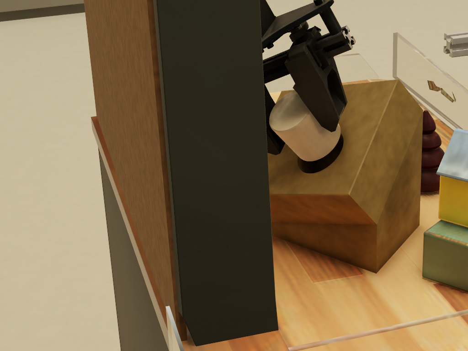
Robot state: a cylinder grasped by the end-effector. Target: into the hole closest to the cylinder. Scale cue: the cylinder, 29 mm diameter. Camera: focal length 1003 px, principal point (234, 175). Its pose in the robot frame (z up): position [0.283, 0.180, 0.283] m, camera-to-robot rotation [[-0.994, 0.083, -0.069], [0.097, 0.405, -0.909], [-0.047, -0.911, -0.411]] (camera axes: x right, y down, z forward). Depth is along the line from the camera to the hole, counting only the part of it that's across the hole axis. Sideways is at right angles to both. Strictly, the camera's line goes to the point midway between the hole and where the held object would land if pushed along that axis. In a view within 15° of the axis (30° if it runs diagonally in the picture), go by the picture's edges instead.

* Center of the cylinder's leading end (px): (319, 140)
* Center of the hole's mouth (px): (320, 151)
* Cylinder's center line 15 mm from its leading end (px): (304, 125)
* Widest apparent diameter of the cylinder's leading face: 51 px
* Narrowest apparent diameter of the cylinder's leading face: 32 px
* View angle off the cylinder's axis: 51°
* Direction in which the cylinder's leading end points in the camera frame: [0.58, 0.55, 0.60]
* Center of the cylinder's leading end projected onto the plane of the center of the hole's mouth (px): (322, 144)

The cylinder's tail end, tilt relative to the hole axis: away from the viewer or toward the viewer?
Toward

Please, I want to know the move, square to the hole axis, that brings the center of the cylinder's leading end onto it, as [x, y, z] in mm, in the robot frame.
[2.0, 3.4, -2.5]

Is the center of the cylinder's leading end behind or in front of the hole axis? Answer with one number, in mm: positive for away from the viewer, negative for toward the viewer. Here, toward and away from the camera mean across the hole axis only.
+3.0

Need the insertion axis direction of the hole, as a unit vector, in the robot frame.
[-0.58, -0.23, -0.78]

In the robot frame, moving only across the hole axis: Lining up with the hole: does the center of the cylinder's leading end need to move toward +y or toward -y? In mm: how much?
3.4 mm +y

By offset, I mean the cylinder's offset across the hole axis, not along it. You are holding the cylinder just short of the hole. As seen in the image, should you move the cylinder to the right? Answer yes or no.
No

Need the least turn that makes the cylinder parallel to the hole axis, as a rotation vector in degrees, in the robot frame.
[2, 0, -1]
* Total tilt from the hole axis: 2°
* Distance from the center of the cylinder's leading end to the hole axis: 4.7 mm
